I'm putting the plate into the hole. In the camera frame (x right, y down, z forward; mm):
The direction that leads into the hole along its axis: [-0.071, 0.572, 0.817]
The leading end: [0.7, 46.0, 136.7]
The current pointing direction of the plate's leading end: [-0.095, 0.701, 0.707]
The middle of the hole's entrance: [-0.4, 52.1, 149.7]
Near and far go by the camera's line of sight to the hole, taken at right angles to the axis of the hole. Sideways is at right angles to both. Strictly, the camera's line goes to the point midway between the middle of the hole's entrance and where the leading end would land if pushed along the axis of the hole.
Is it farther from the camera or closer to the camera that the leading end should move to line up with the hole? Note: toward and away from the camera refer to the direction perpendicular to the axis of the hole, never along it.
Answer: Farther

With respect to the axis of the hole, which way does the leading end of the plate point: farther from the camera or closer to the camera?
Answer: Closer

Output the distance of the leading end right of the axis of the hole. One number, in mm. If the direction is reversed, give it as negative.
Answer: +0.7
